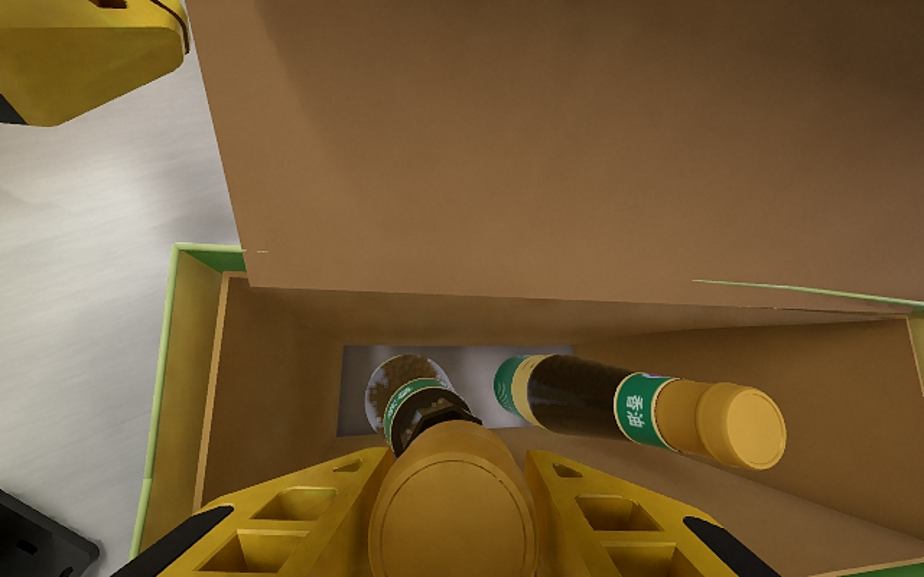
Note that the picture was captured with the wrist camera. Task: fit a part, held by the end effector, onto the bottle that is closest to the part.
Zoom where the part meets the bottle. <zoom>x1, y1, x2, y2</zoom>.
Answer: <zoom>340, 337, 580, 577</zoom>
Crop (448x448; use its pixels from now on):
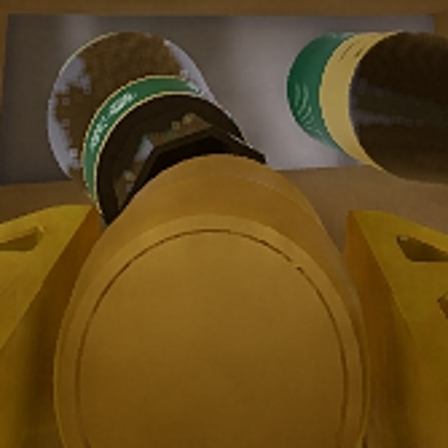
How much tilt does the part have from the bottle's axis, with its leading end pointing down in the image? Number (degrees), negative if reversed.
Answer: 3
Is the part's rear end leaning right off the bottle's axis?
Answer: No
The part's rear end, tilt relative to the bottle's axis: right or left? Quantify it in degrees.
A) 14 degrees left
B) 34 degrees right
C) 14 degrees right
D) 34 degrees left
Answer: A
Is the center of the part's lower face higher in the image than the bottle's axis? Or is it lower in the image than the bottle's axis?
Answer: Lower
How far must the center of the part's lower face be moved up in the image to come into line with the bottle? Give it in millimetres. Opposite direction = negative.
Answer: 4.9
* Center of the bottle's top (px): (202,213)
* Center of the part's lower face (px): (219,274)
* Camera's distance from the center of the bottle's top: 12.2 cm
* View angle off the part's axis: 15 degrees
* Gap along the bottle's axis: 14.7 mm
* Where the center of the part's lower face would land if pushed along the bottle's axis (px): (201,244)
